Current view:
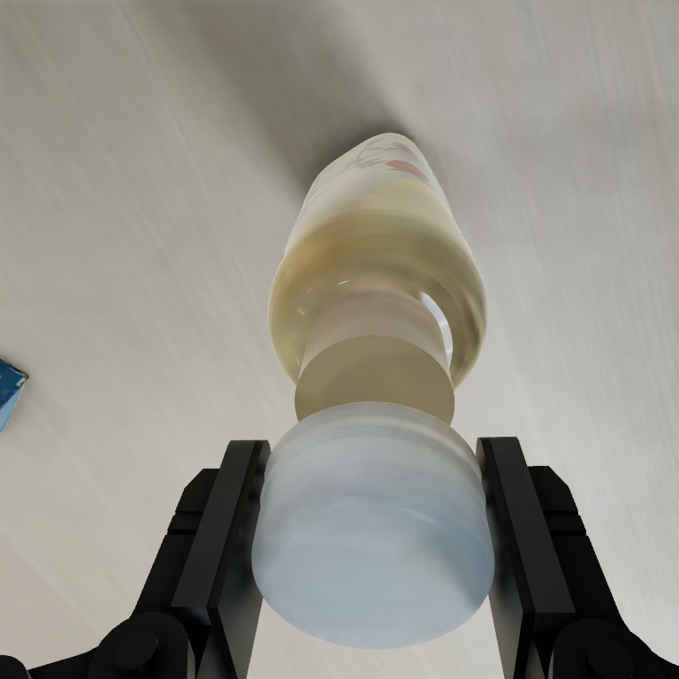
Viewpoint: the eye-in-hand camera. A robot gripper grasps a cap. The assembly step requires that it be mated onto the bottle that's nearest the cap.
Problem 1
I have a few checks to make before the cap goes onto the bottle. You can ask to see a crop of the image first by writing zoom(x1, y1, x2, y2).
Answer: zoom(220, 289, 610, 679)
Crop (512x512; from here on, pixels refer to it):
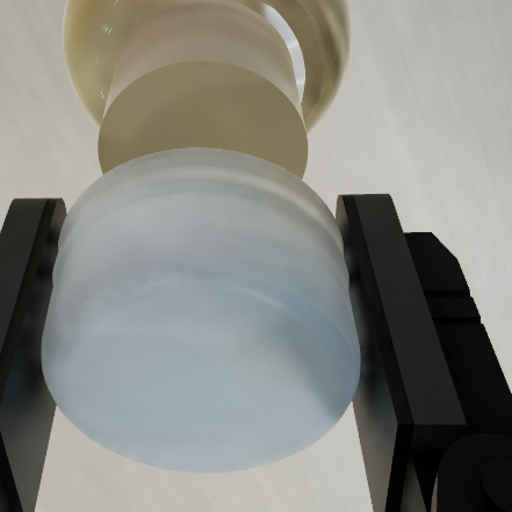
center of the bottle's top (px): (201, 154)
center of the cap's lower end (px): (199, 260)
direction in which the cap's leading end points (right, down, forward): [0.06, -0.51, 0.86]
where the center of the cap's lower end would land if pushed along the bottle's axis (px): (202, 174)
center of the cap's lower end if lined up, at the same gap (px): (199, 238)
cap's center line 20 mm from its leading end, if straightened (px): (196, 374)
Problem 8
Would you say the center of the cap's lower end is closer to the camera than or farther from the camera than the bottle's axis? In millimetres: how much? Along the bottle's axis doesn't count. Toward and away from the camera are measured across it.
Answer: farther, 4.2 mm
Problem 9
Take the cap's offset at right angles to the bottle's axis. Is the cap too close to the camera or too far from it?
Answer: Too far
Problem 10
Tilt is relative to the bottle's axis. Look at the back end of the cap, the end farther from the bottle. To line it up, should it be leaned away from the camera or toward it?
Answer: Toward it
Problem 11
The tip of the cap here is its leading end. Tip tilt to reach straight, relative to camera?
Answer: 2.8° away from the camera.
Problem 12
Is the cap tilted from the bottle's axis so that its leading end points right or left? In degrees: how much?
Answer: left, 0.8°
